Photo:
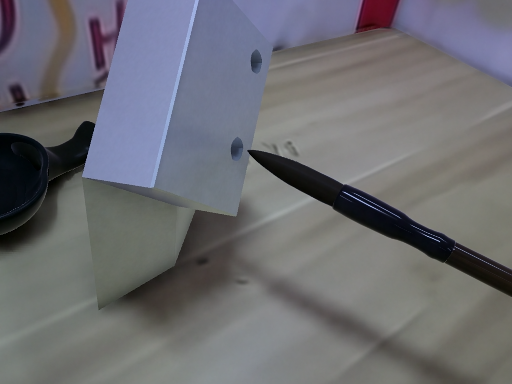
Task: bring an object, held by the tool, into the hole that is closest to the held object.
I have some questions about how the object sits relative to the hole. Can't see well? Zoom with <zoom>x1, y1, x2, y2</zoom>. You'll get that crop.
<zoom>220, 90, 330, 200</zoom>
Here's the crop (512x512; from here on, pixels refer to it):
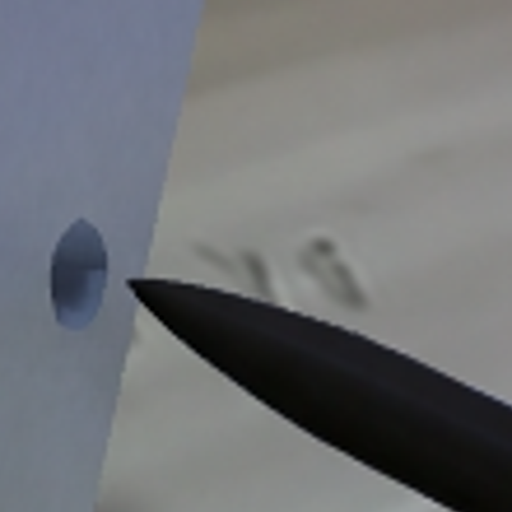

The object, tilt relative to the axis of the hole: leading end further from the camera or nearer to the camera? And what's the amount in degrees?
12° nearer

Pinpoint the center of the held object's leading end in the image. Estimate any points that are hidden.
(128, 281)

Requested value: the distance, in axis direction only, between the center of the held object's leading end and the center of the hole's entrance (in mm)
4.6

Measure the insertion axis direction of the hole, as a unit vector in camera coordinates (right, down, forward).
[-0.87, -0.13, 0.47]

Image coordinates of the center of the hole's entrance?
(79, 275)

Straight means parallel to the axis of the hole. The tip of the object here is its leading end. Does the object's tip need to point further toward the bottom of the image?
Yes

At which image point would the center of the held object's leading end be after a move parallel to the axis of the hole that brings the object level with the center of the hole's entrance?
(75, 276)

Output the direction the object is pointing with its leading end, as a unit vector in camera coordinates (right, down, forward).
[-0.86, -0.45, 0.23]

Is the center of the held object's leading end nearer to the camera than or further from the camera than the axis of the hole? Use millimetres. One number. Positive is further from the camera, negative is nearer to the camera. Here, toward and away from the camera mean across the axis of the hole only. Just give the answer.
-0.5

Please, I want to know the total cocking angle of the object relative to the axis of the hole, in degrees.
23
